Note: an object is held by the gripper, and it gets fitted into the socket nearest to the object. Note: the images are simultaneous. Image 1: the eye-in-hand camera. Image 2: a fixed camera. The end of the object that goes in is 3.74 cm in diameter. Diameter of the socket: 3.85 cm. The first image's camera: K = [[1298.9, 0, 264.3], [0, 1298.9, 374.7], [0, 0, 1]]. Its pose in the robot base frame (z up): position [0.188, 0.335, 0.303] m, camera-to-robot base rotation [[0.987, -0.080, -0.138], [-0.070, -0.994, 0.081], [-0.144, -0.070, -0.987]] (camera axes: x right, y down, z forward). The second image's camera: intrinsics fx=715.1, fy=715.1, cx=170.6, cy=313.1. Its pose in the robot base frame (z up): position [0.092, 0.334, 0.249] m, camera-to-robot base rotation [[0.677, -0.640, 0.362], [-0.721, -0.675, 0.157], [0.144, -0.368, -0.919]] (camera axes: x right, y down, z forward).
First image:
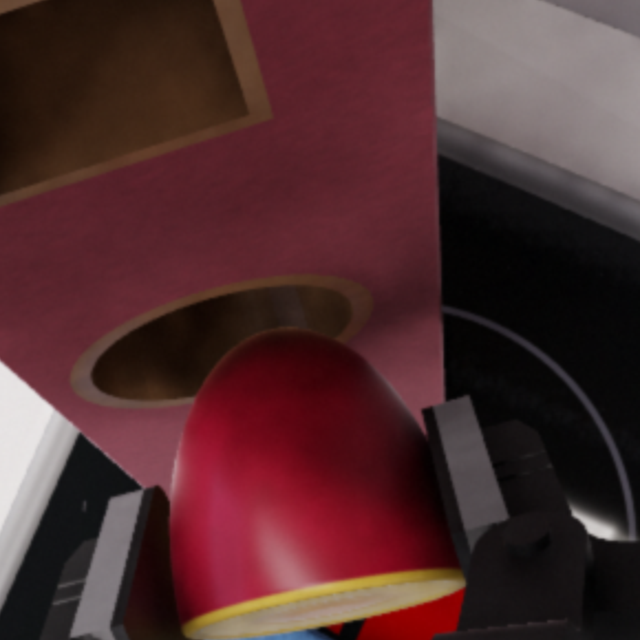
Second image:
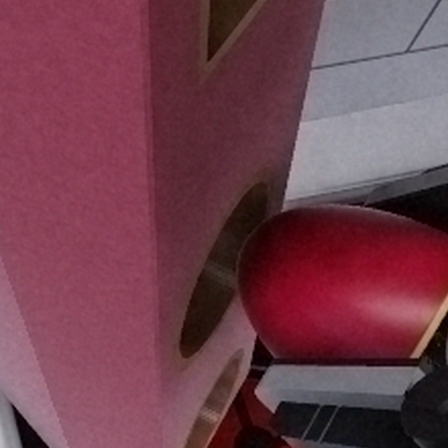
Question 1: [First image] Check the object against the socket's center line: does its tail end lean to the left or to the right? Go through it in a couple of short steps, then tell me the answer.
Leading end at (273, 333)
30 mm back along its center line: (313, 540)
If it were straight, that would be at (333, 534)
The difference has a component of 20.8 px to the left
At about 7.42 px/mm, that's 20.8 / 7.42 = 2.8 mm
Its tail end leans asin(2.8 / 30) = 5° that way, so its leading end points to the right
=> left

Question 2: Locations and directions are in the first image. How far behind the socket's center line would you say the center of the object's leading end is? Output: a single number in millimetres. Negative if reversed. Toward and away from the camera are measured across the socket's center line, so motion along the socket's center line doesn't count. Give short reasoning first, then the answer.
The first image: leading end at (273, 333), socket at (223, 347)
The second image: leading end at (245, 243), socket at (225, 272)
Let g be the gap along the axis, d the offset away from the first image's camera, and s the offset to the right in the first image
s ≈ 7.4 mm
In the first image it looks 0.0 mm out along the axis: 0.94 g + 0.34 d - 0.01 s = 0.0
In the second image it looks -6.9 mm across the axis (down is positive): 0.59 d - 0.81 s = -6.9
Solving: g = 0.6 mm, d = -1.5 mm
=> -1.5
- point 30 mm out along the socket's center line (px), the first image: (280, 547)
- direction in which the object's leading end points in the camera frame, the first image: [-0.18, -0.94, 0.29]
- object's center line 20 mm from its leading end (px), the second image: (331, 291)
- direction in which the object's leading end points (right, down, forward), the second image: [-0.82, -0.50, 0.28]
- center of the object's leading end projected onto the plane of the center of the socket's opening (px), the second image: (242, 242)
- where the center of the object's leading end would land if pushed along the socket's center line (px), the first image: (272, 329)
